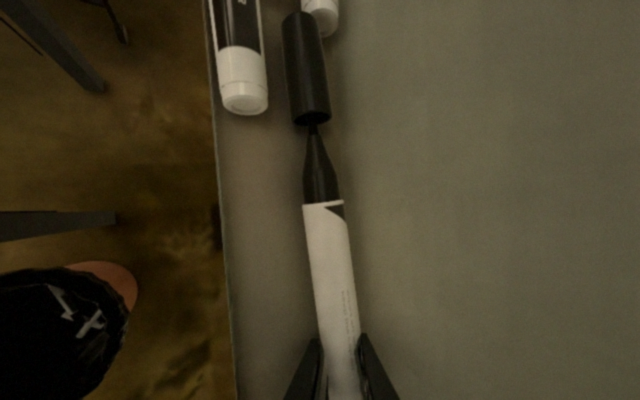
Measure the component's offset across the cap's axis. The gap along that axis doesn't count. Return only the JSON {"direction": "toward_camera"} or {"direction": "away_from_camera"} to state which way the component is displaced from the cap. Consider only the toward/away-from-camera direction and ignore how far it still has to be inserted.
{"direction": "toward_camera"}
